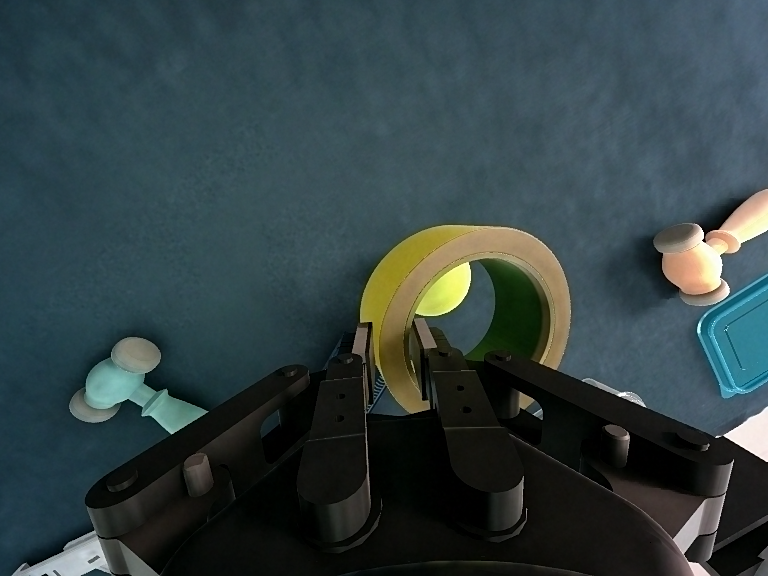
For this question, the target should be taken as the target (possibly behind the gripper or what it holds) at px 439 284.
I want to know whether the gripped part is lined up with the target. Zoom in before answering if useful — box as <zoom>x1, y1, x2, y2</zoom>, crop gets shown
<zoom>290, 120, 580, 410</zoom>
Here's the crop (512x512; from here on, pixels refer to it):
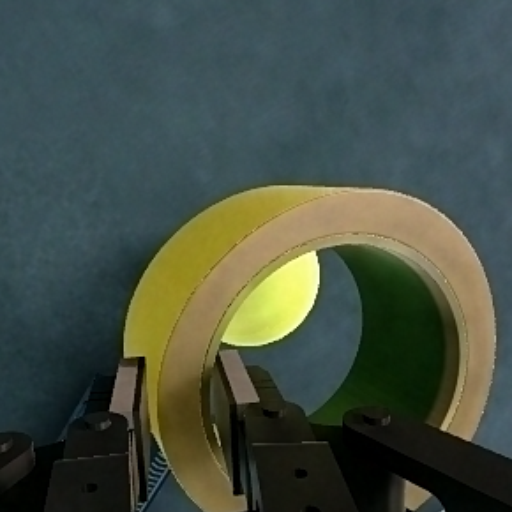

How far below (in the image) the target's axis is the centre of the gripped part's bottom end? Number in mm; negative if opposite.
8.9
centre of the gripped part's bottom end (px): (267, 332)
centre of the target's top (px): (263, 290)
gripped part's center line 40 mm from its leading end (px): (324, 369)
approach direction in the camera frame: [-0.07, -0.22, 0.97]
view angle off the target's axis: 18.4 deg
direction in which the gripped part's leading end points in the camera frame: [-0.24, -0.20, 0.95]
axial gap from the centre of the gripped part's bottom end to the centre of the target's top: 31.2 mm
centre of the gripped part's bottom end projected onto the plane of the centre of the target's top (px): (248, 311)
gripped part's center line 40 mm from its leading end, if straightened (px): (302, 371)
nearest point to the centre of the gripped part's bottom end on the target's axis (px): (284, 308)
